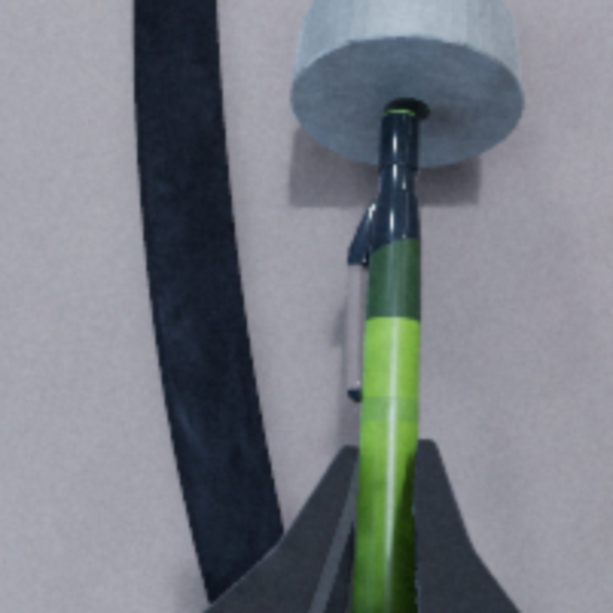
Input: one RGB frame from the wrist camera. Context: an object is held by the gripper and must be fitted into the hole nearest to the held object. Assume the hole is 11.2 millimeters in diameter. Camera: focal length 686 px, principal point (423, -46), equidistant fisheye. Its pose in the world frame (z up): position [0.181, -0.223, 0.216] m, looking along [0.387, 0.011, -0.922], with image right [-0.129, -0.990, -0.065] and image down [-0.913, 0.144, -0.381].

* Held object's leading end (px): (400, 116)
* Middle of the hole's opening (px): (406, 111)
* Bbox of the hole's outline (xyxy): [383, 98, 429, 123]
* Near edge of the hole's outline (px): (407, 98)
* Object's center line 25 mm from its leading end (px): (396, 208)
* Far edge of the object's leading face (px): (400, 124)
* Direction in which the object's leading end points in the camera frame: [0.01, -0.69, 0.72]
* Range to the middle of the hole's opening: 16.6 cm
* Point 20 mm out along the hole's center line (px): (404, 184)
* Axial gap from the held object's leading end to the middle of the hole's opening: 0.1 mm
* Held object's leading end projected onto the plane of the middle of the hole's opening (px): (400, 115)

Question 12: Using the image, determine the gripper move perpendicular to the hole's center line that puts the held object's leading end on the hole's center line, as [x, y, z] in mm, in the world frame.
[0.6, -1.8, 1.7]

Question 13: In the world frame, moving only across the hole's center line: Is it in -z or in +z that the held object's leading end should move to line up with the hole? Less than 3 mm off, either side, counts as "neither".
neither

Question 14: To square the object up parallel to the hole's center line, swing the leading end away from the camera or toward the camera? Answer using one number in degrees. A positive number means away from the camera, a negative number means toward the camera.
1

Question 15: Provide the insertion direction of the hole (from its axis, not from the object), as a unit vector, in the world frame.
[0.90, -0.10, -0.42]

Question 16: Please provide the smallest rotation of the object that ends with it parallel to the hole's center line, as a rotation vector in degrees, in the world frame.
[0, 1, 0]
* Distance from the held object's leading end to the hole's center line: 2.5 mm
